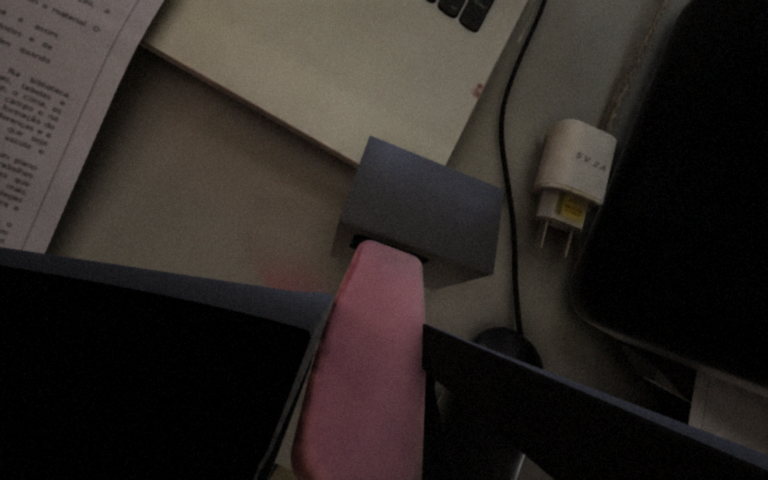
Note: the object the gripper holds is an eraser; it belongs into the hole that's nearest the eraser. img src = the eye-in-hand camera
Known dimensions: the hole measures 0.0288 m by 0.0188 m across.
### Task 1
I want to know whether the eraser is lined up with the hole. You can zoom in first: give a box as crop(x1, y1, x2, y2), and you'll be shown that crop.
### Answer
crop(190, 80, 590, 480)
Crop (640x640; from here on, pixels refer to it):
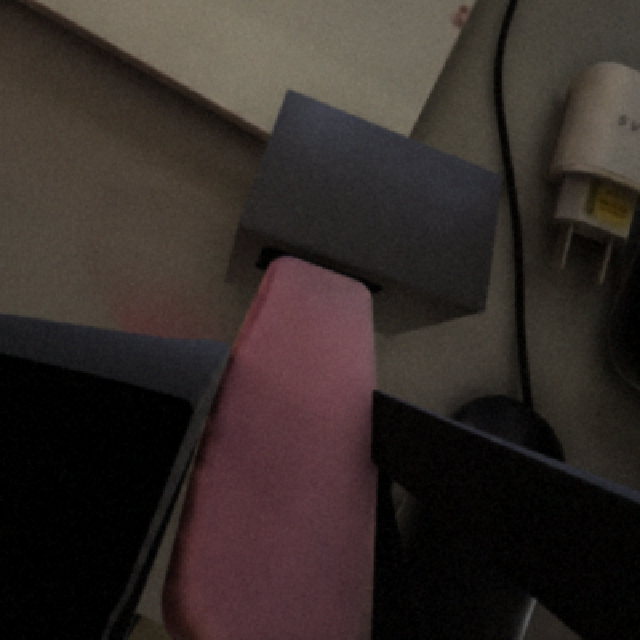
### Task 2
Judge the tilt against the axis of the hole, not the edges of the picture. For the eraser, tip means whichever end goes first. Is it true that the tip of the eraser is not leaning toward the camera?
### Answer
Yes
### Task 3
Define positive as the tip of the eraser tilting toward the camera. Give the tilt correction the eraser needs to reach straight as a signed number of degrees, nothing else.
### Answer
25
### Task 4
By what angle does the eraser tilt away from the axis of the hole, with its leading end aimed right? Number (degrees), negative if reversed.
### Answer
-5
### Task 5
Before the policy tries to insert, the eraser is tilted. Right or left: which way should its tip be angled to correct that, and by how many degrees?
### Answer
Right, 5 degrees
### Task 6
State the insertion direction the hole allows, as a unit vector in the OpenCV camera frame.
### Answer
[0.26, -0.90, 0.34]
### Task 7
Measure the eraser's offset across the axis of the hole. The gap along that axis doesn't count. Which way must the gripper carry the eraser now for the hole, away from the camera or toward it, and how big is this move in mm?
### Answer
Away from the camera, 7.3 mm.
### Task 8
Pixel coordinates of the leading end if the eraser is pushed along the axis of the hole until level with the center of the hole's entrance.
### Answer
[318, 266]
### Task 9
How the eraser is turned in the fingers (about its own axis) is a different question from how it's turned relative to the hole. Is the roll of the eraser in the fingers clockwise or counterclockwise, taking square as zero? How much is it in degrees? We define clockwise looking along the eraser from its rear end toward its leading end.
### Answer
Clockwise, 1 degree
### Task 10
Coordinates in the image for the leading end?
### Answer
[312, 286]
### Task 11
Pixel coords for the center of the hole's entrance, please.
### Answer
[316, 276]
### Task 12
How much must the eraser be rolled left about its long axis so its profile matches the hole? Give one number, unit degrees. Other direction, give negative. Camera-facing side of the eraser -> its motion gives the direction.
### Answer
1
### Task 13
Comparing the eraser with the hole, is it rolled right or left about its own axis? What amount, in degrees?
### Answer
Right, 1 degree
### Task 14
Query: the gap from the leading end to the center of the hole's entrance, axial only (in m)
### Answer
0.0048 m
